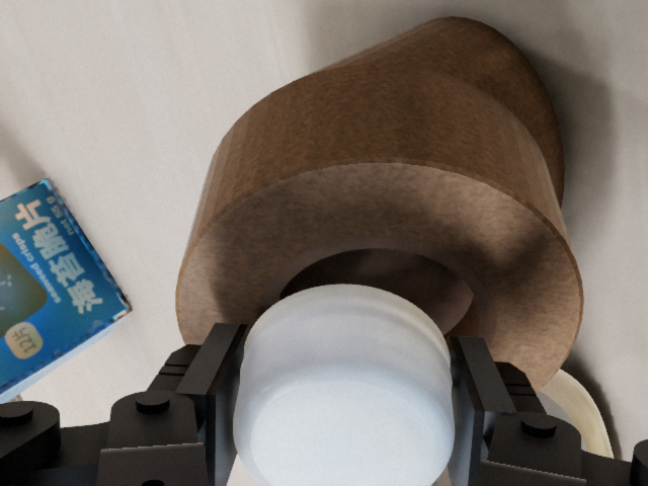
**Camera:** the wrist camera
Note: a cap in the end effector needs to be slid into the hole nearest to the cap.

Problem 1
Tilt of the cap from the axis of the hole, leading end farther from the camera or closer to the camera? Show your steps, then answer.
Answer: If it were straight, the cap would be seen about 49° from end-on
It's seen about 42° from end-on
Its tail end leans 49 - 42 = 7° closer to the camera, so its leading end points farther from the camera
=> Farther

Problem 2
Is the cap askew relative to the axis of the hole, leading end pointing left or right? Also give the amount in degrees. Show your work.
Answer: Leading end at (345, 367)
20 mm back along its center line: (342, 444)
If it were straight, that would be at (343, 453)
The difference has a component of 0.6 px left
At about 5.64 px/mm, that's 0.6 / 5.64 = 0.1 mm
Its tail end leans asin(0.1 / 20) = 0° that way
=> 0°

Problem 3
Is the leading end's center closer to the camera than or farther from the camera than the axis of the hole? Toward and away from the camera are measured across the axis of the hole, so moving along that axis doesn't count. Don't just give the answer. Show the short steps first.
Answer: Leading end at (345, 367), hole at (376, 326)
Gap along the axis ≈ 12.0 mm
Pushed straight in, it lands at (347, 323)
Its miss has a component of 2.4 px closer to the camera
Scale that way ≈ 3.31 px/mm
Offset = 2.4 / 3.31 = 0.7 mm
=> Closer
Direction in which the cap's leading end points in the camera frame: [0.05, -0.54, 0.84]
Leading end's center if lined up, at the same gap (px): (376, 370)
